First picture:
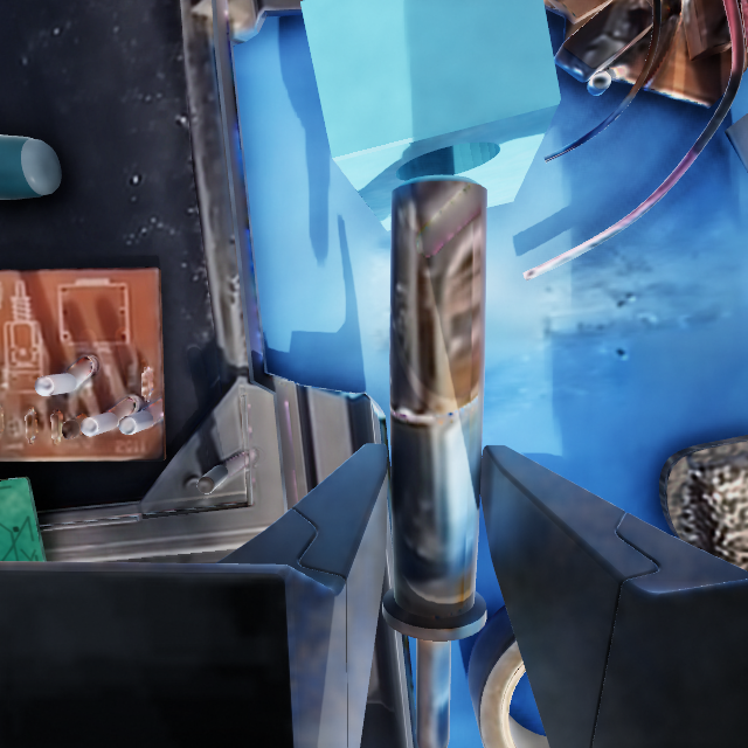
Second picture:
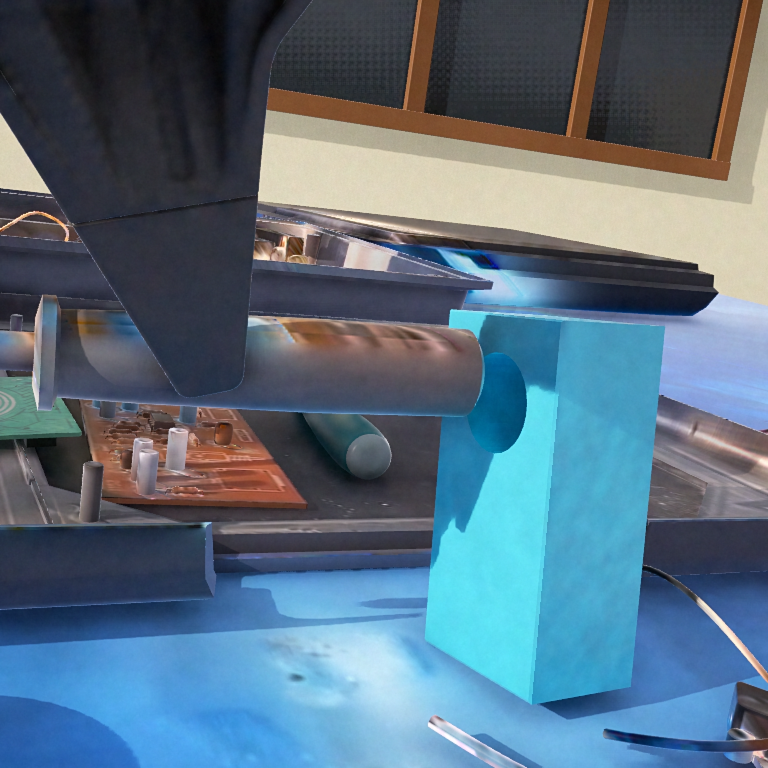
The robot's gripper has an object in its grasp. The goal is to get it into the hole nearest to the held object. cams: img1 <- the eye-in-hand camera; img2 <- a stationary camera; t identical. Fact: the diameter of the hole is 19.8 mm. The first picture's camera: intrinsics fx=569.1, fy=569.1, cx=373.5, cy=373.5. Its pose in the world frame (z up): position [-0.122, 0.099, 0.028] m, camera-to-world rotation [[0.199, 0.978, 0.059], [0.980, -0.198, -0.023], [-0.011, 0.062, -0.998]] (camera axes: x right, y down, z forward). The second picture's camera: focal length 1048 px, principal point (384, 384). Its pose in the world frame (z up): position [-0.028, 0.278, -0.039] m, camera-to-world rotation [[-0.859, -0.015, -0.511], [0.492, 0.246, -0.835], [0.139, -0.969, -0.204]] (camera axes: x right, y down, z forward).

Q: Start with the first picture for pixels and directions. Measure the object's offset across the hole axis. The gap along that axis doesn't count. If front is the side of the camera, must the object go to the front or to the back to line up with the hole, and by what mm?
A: To the back, 5.6 mm.
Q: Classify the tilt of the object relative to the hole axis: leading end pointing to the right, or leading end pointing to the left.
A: Right
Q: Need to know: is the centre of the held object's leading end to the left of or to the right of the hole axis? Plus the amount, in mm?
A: Left, 2.2 mm
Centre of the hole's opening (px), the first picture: (447, 163)
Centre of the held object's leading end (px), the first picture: (439, 184)
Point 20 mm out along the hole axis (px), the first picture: (467, 268)
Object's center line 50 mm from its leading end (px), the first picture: (435, 457)
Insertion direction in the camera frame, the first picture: [-0.20, -0.98, -0.06]
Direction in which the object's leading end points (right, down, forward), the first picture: [0.00, -1.00, -0.09]
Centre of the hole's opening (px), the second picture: (495, 402)
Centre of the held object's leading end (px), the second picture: (470, 373)
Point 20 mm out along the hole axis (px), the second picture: (409, 402)
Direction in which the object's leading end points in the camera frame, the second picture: [0.94, 0.04, 0.33]
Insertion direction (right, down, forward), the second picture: [0.86, 0.02, 0.51]
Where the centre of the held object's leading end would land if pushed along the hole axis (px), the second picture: (490, 373)
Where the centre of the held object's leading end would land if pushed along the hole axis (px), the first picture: (433, 157)
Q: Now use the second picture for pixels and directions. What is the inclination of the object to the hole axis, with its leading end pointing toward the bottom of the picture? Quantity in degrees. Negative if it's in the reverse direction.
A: +1
